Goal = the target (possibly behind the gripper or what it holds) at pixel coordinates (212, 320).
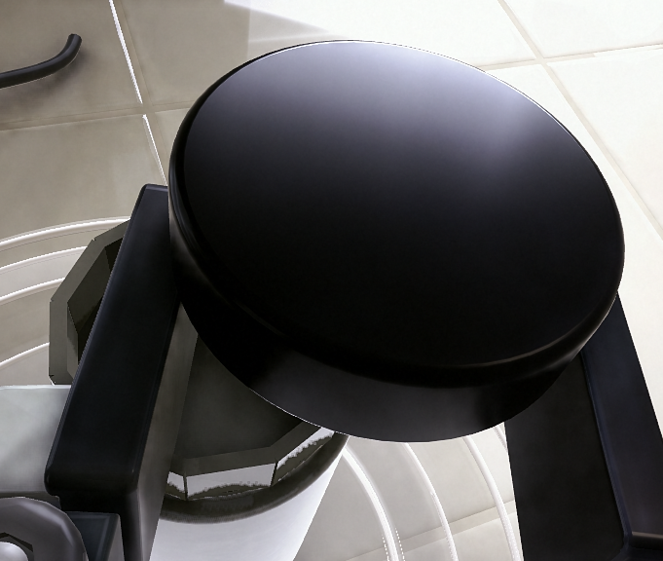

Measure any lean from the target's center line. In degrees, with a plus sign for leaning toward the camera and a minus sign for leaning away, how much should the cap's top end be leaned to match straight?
+5.1°
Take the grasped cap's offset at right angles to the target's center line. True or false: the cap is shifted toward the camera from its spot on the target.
False
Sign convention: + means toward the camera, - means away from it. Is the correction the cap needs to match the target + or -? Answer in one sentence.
The correction is +.
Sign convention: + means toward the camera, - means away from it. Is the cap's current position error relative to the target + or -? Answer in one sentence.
The error is -.
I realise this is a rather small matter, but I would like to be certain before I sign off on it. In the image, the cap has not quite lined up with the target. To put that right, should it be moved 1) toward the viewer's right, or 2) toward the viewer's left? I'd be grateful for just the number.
2
